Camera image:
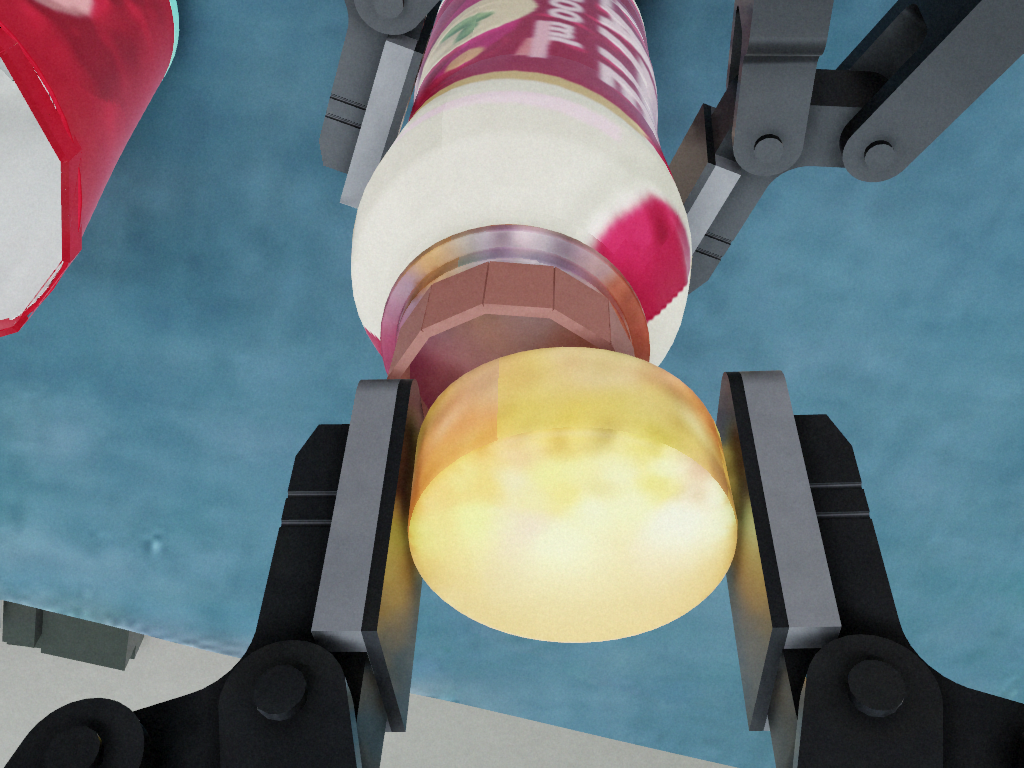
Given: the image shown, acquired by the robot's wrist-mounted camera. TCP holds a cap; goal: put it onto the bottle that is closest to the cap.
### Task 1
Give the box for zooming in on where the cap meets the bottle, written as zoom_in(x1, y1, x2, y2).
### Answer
zoom_in(310, 120, 890, 700)
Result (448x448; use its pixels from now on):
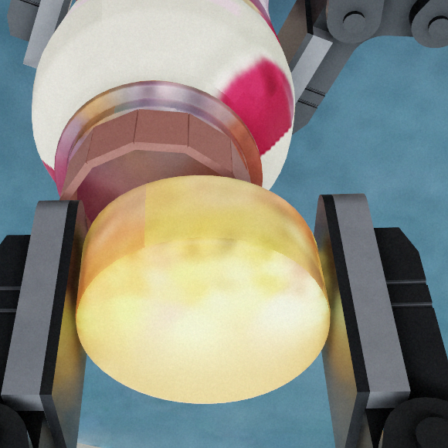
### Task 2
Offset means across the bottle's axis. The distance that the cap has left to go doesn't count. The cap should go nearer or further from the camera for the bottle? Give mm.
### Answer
Nearer, 3 mm.
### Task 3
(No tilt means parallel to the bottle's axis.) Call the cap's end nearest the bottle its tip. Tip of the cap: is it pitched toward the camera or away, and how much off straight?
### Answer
Toward, 7°
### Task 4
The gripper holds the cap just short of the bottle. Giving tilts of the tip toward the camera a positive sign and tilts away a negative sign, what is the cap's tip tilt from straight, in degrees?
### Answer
+7°
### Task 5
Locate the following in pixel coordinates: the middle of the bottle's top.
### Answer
(155, 227)
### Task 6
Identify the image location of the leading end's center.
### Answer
(198, 259)
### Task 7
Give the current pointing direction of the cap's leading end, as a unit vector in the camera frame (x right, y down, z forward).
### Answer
[0.03, -0.64, 0.77]
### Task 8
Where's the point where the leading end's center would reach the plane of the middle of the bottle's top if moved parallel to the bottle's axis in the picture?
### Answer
(197, 243)
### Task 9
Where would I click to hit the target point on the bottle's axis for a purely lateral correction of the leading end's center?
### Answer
(154, 243)
